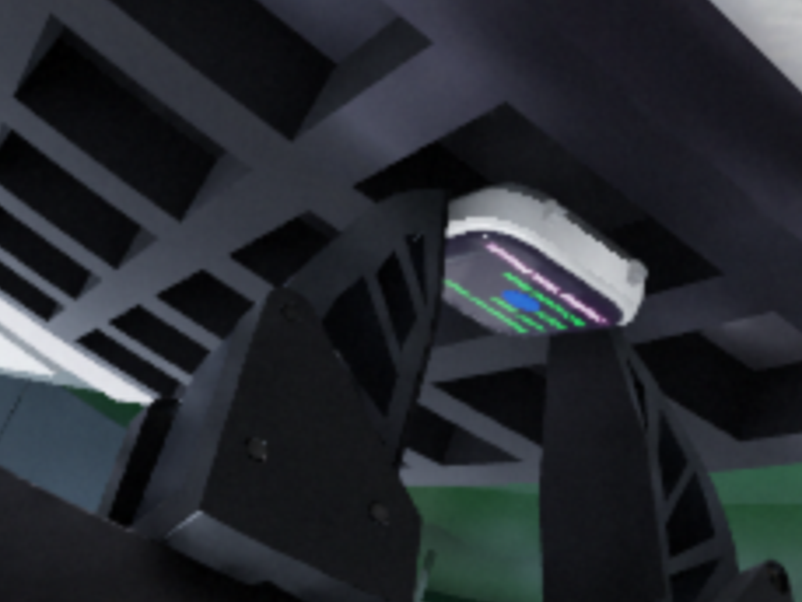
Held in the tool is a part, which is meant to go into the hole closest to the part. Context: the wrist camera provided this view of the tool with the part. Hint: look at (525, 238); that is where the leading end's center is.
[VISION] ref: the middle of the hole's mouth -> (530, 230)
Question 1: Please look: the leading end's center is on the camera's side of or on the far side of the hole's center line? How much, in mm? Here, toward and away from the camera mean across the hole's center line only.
camera's side, 3.5 mm
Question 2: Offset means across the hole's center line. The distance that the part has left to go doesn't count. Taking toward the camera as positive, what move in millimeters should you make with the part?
-3.5 mm
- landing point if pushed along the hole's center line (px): (531, 221)
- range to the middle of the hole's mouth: 18.0 cm
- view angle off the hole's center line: 60 degrees
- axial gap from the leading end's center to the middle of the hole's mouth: 3.9 mm
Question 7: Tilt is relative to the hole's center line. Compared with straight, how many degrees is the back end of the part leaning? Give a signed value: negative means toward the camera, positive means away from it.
+5°
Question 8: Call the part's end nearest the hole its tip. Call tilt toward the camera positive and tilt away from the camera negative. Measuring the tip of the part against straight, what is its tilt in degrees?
+5°
